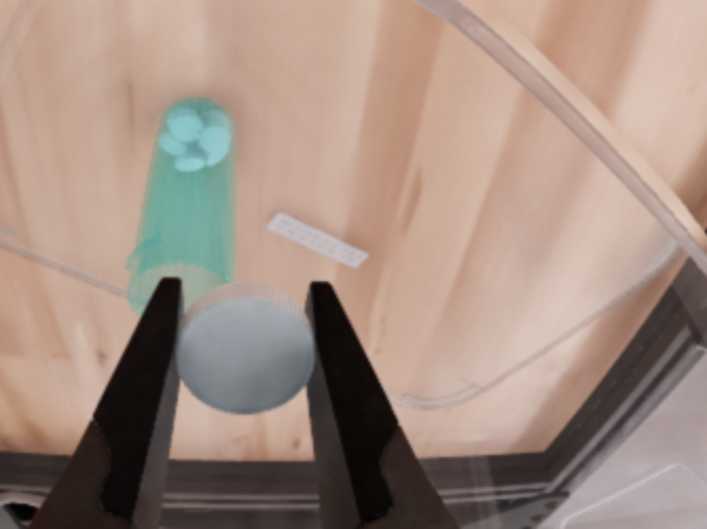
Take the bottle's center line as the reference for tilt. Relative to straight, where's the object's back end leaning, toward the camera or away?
It's leaning toward the camera.
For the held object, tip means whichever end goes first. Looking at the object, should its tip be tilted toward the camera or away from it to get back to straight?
toward
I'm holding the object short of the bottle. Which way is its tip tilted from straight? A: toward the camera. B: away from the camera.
B
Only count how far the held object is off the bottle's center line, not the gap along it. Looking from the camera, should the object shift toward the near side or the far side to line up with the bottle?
Far side
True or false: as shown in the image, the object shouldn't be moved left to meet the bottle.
False
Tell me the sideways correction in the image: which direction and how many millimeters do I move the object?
Left, 12.9 mm
